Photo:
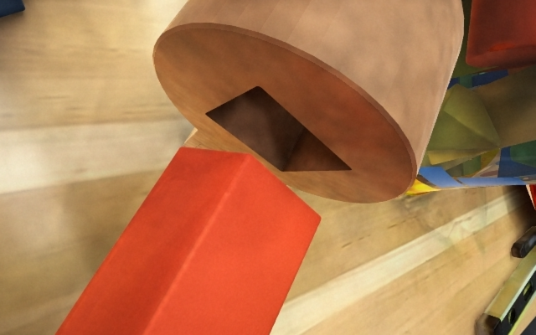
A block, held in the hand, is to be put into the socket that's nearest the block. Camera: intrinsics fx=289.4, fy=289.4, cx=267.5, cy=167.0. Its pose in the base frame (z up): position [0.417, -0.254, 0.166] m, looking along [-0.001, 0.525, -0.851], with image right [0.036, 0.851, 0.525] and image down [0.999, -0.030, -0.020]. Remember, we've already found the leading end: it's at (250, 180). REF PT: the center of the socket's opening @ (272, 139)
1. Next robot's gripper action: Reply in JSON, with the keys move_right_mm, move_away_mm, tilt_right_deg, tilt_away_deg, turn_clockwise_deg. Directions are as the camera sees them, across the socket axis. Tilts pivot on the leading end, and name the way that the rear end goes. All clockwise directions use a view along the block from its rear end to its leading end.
{"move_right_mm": 0.1, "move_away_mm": -0.9, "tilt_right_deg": 0, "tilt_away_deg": 0, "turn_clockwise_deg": -13}
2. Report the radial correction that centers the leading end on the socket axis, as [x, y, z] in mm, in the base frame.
[-0.2, -0.3, 0.8]
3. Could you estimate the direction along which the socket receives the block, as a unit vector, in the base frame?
[-0.83, 0.56, 0.00]
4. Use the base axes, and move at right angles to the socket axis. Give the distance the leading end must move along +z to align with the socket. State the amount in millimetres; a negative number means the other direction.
0.8
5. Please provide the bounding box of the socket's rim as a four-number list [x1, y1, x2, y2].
[204, 85, 354, 171]
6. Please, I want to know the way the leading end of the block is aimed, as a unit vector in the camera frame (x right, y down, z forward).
[0.45, -0.84, 0.30]
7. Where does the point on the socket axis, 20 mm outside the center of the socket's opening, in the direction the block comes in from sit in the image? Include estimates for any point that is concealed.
(244, 191)
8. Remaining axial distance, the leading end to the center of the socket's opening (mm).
15.8 mm
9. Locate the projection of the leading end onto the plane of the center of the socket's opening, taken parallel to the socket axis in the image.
(272, 140)
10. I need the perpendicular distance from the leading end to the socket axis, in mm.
0.9
